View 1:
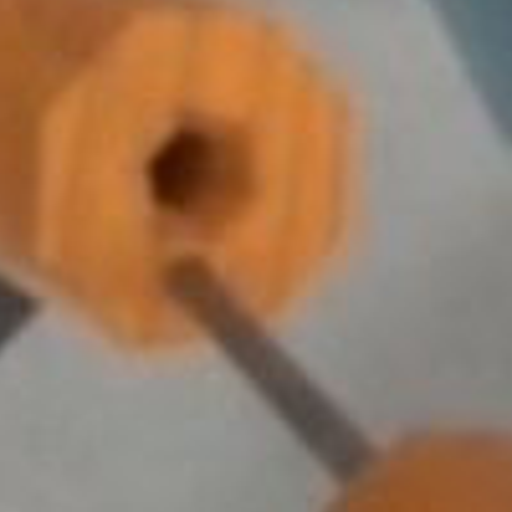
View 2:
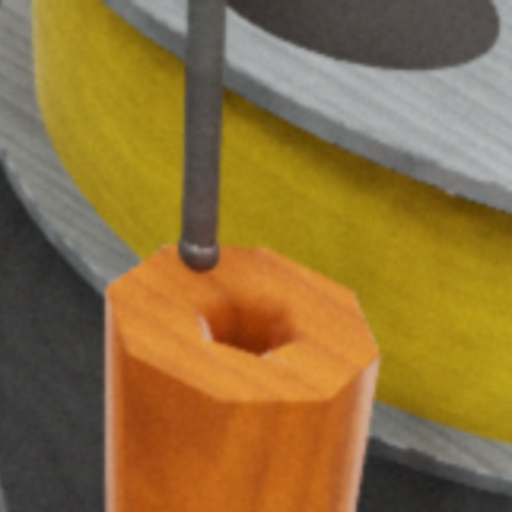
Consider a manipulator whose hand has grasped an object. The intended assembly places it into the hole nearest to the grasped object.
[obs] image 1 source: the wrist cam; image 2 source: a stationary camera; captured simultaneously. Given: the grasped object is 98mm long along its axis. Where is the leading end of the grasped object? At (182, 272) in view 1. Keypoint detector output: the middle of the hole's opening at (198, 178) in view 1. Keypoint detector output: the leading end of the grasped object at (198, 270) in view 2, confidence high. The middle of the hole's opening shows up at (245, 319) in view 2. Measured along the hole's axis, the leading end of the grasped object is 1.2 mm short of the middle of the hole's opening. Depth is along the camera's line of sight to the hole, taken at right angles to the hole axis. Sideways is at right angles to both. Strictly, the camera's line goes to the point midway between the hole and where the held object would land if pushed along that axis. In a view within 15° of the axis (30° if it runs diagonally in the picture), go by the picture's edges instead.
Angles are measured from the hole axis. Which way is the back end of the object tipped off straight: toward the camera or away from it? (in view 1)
The back end is tipped toward the camera.
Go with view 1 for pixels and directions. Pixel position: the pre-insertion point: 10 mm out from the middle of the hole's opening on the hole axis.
(261, 209)
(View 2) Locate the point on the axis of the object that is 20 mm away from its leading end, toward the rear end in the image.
(206, 21)
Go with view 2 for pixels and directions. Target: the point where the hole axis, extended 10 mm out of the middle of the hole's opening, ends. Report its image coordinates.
(254, 213)
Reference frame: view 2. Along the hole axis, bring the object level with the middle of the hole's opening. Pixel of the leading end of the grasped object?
(197, 283)
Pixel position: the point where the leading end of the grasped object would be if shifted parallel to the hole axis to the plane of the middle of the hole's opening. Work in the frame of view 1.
(174, 268)
